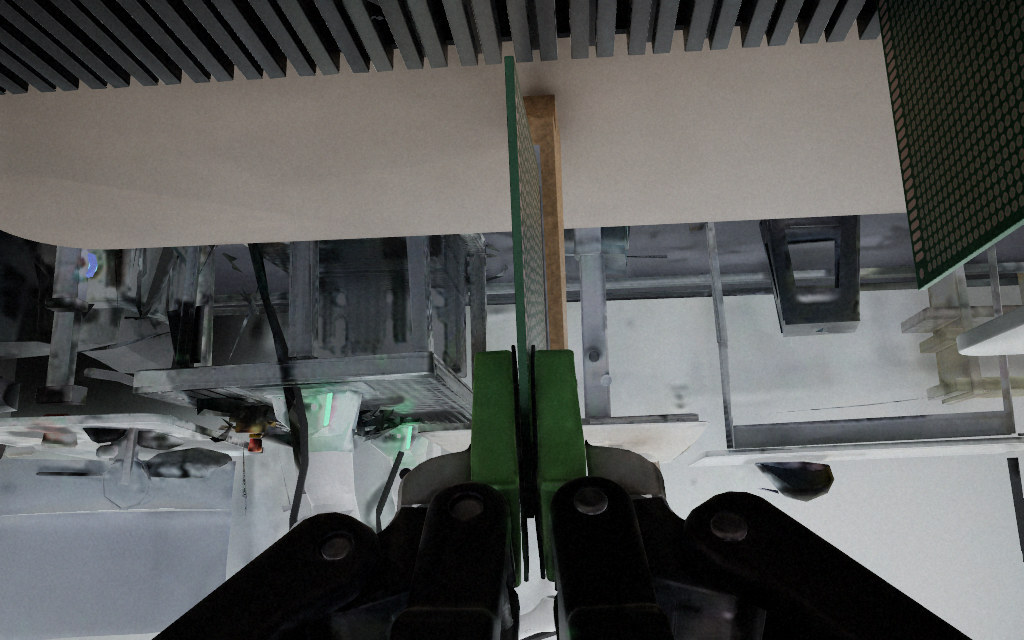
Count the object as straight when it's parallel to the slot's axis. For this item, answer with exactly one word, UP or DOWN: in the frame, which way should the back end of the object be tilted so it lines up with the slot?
DOWN

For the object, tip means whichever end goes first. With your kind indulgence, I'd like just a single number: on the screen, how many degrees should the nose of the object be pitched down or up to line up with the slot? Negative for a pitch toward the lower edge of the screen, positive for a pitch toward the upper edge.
+3°

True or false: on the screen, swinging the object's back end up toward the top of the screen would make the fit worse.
True

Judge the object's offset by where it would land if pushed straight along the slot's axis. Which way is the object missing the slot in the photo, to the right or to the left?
It's missing it to the right.

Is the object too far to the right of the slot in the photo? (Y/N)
Y

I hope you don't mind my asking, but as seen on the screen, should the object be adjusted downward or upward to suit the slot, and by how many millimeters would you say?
Downward, 4 mm
